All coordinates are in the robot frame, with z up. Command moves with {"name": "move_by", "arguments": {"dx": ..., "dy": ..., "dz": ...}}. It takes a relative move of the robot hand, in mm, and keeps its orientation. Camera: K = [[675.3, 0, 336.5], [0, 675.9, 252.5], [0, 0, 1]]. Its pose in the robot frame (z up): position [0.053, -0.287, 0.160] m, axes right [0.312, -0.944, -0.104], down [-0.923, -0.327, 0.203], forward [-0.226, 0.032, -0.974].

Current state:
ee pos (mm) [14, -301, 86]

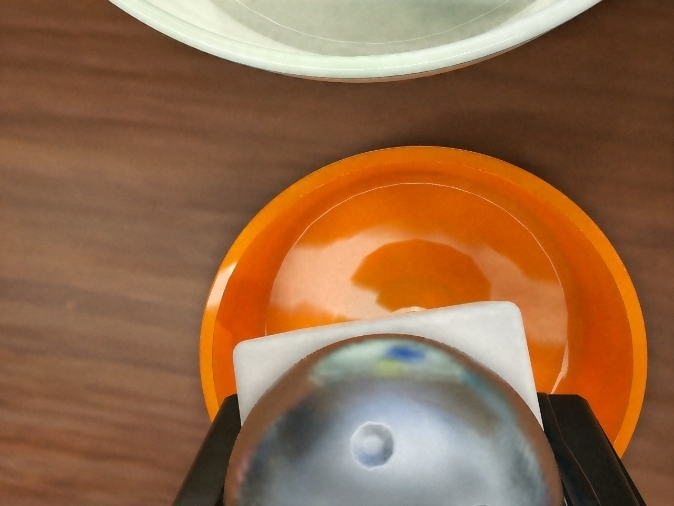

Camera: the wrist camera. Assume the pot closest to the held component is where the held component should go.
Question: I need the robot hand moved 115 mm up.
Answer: {"name": "move_by", "arguments": {"dx": 0, "dy": 0, "dz": 115}}
